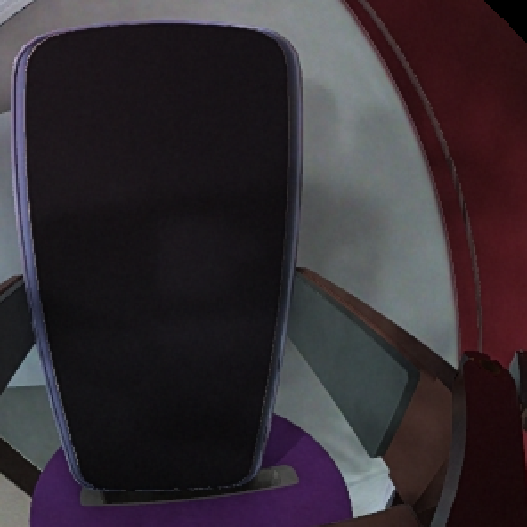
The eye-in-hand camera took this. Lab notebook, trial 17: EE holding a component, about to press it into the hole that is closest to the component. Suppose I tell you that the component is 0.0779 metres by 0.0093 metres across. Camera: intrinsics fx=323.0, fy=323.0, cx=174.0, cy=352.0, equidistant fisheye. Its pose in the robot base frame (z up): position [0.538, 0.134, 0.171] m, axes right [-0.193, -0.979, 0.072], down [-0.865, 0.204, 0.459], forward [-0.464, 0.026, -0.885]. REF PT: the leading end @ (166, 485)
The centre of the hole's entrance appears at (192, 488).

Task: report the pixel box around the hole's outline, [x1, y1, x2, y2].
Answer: [98, 470, 280, 503]

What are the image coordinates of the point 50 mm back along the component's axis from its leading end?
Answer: (162, 389)

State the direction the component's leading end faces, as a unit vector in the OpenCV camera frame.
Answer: [0.01, 0.88, 0.47]

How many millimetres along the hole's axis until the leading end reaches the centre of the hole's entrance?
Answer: 0.4 mm

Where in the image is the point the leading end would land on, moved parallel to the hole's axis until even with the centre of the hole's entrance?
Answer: (166, 485)

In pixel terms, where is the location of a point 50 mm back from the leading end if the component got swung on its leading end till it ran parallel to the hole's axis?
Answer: (160, 389)

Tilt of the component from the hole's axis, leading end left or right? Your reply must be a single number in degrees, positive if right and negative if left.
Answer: -1

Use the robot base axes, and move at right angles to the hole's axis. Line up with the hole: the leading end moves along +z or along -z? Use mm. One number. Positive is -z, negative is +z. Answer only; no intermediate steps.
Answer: -2.7

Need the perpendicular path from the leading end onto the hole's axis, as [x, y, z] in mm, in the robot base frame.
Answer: [-1.8, -10.4, 2.7]

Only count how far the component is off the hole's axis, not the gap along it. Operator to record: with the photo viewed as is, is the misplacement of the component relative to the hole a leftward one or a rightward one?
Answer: Leftward

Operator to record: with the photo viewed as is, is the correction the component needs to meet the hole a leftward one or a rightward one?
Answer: Rightward

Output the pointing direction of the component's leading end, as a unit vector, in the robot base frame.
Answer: [-0.98, 0.18, -0.01]

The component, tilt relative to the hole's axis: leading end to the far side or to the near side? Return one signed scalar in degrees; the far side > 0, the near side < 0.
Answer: 0
